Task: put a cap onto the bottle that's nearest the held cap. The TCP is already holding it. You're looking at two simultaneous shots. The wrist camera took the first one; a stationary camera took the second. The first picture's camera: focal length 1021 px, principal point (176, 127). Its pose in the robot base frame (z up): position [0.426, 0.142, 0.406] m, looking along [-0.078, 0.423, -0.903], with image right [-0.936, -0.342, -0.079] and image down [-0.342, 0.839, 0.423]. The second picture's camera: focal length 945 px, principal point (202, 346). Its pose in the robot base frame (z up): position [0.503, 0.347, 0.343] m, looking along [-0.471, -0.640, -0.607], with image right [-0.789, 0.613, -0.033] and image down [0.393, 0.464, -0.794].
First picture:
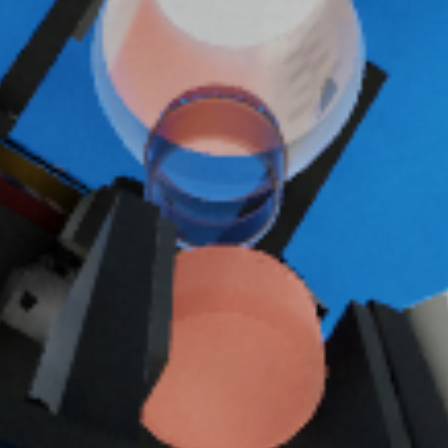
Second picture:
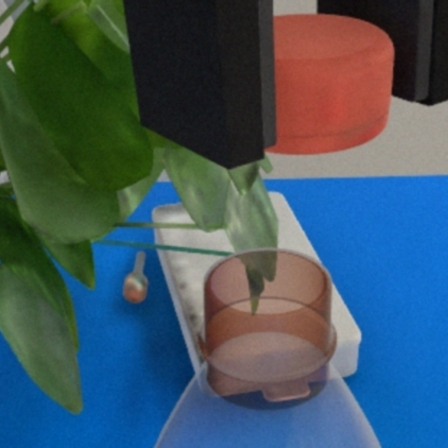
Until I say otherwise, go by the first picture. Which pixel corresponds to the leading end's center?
(222, 324)
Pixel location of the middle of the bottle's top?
(212, 195)
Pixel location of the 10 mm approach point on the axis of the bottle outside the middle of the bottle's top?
(209, 222)
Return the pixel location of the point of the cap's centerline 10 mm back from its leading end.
(222, 363)
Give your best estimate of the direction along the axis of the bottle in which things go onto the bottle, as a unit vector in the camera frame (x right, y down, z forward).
[0.08, -0.42, 0.90]
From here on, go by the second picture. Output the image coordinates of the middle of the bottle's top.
(267, 281)
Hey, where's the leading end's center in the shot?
(302, 121)
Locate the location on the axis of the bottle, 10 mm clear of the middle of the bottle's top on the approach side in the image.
(267, 237)
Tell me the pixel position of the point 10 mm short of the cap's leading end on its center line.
(303, 65)
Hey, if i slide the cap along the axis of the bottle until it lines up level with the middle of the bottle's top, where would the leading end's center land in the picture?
(296, 279)
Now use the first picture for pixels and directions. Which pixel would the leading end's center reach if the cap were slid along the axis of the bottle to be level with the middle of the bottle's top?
(229, 218)
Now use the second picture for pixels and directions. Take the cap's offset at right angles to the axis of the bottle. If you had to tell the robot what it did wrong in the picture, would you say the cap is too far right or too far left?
I'd say it's too far right.
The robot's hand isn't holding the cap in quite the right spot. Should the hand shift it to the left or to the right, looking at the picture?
It should shift it to the left.
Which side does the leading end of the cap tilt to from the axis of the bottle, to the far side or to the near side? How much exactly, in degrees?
Near side, 2.2°
